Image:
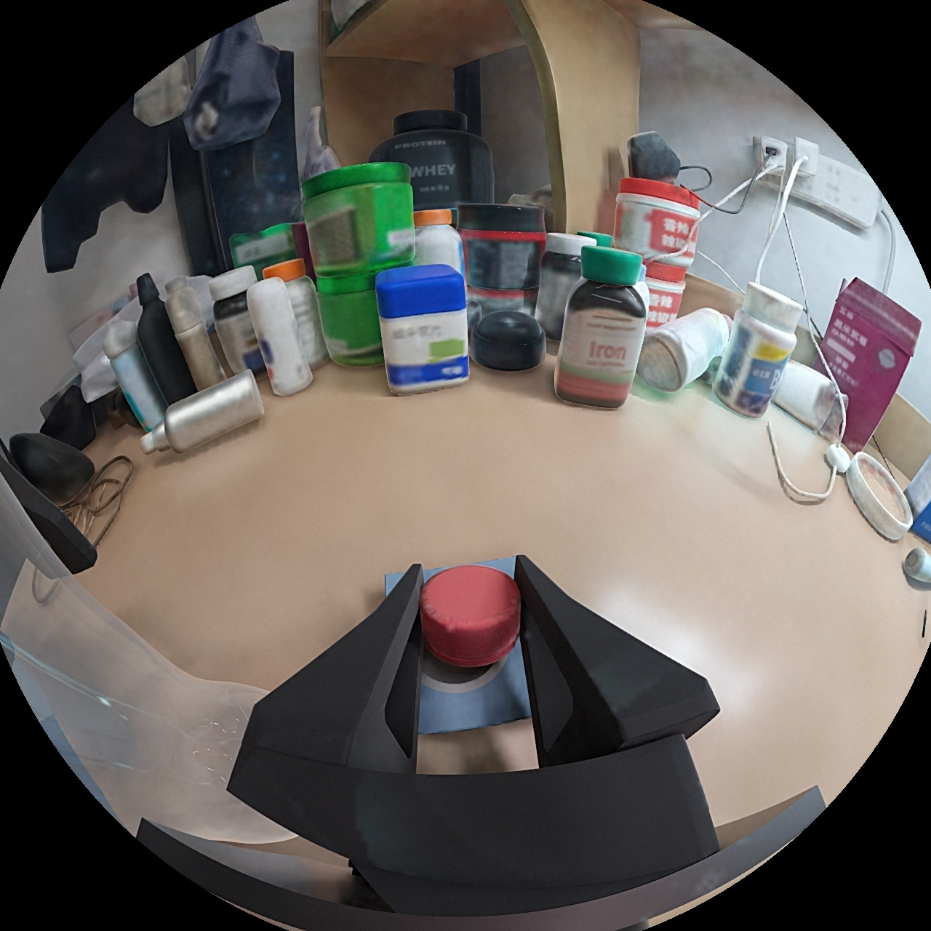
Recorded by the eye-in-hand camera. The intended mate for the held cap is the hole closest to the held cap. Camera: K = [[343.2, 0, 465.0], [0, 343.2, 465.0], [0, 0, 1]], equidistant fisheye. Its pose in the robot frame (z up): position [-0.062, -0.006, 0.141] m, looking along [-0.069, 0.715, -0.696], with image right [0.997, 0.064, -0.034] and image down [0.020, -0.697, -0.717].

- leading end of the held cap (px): (471, 631)
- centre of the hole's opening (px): (454, 640)
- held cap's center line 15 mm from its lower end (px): (470, 598)
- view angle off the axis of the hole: 17°
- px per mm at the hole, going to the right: 2.7
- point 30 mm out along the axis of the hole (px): (448, 611)
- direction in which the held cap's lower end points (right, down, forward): [0.03, 0.95, 0.32]
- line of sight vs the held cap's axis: 44°
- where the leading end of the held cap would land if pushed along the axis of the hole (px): (471, 640)

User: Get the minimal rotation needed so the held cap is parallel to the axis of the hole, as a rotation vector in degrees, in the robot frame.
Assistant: [26, 2, 0]

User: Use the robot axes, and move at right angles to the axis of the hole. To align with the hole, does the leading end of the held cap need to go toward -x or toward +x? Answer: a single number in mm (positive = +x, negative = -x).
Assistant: -6

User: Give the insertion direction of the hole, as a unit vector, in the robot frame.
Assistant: [0.00, 0.00, -1.00]

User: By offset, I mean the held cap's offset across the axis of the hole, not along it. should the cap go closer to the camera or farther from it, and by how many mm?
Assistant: farther from the camera, 1 mm

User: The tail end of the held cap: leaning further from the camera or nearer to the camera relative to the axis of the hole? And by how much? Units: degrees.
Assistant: further, 26°

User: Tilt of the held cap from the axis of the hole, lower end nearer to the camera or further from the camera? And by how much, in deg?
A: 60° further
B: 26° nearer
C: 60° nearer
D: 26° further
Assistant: B
